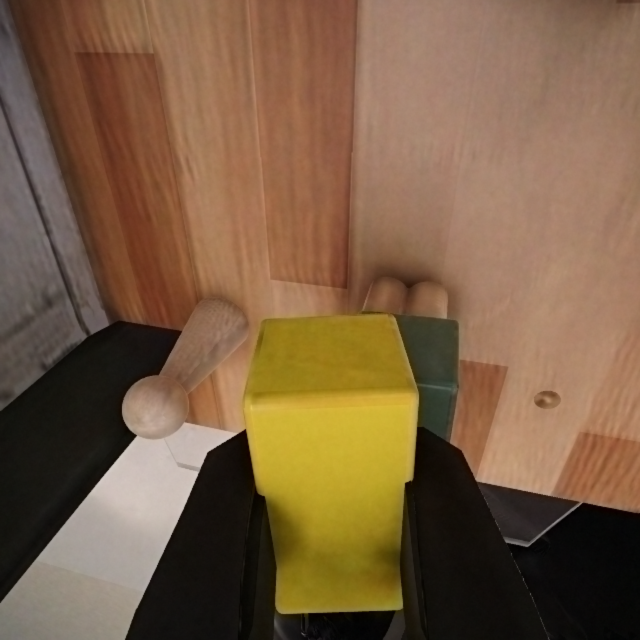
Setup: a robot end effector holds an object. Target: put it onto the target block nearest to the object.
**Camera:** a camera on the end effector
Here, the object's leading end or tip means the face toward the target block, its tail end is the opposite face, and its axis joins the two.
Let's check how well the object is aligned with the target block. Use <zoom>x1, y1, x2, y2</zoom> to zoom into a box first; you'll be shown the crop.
<zoom>160, 250, 510, 600</zoom>
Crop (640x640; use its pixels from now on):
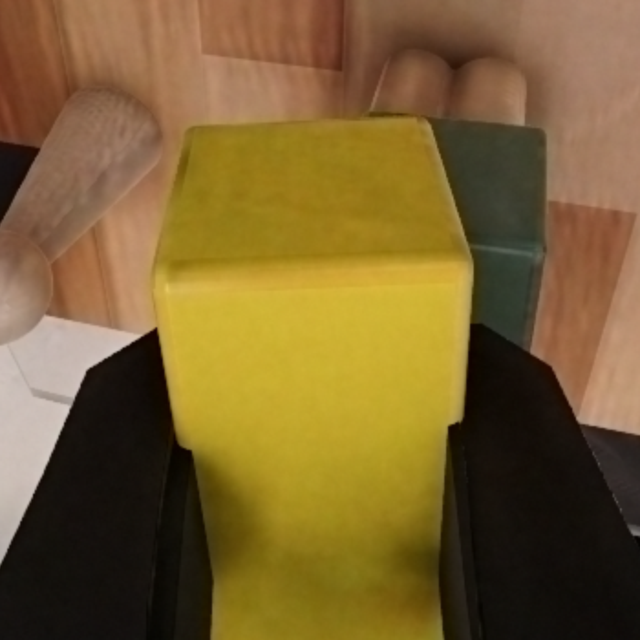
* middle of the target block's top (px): x=426, y=313
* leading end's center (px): x=314, y=314
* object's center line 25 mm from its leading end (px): x=321, y=472
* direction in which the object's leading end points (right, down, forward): [0.00, -0.48, 0.88]
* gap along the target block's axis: 6.8 mm
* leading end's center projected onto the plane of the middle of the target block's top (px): x=325, y=279
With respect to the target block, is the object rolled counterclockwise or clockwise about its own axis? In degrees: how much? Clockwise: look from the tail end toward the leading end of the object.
counterclockwise, 1 degree
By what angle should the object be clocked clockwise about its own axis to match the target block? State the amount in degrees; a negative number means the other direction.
1
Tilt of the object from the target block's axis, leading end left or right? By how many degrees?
left, 14 degrees
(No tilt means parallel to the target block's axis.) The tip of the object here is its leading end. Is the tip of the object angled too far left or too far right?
Too far left
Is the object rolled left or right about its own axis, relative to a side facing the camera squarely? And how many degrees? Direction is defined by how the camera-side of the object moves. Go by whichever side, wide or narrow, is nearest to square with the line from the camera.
0 degrees
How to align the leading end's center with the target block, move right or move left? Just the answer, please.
right
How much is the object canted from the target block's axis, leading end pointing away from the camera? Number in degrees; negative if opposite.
7
